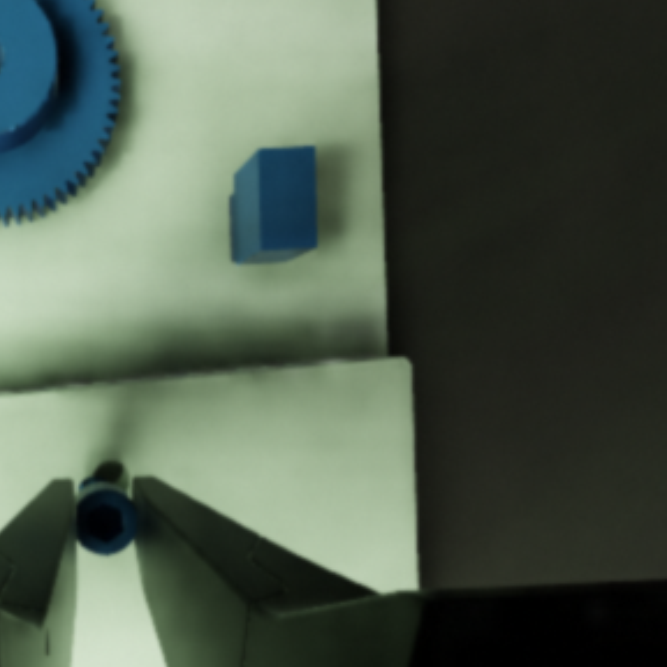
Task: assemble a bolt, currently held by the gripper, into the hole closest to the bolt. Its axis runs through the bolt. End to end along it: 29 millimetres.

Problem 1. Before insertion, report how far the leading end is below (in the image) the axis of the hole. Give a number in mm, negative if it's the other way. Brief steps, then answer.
Leading end at [94, 492], hole at [111, 479]
Gap along the axis ≈ 1.1 mm
Pushed straight in, it lands at [94, 491]
Its miss has a component of 11.6 px down in the image
Scale that way ≈ 4.06 px/mm
Offset = 11.6 / 4.06 = 2.9 mm
=> 2.9

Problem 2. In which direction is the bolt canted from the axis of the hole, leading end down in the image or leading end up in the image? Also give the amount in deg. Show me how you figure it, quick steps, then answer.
Leading end at [94, 492]
20 mm back along its center line: [101, 512]
If it were straight, that would be at [101, 515]
The difference has a component of 3.1 px up in the image
At about 4.81 px/mm, that's 3.1 / 4.81 = 0.6 mm
Its tail end leans asin(0.6 / 20) = 2° that way, so its leading end points down in the image
=> 2° down

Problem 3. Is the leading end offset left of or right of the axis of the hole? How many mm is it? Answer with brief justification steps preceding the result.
Leading end at [94, 492], hole at [111, 479]
Gap along the axis ≈ 1.1 mm
Pushed straight in, it lands at [94, 491]
Its miss has a component of 17.4 px left
Scale that way ≈ 4.13 px/mm
Offset = 17.4 / 4.13 = 4.2 mm
=> 4.2 mm left

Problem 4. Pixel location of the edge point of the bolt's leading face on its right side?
[111, 492]

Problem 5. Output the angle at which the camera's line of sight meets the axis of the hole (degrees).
14
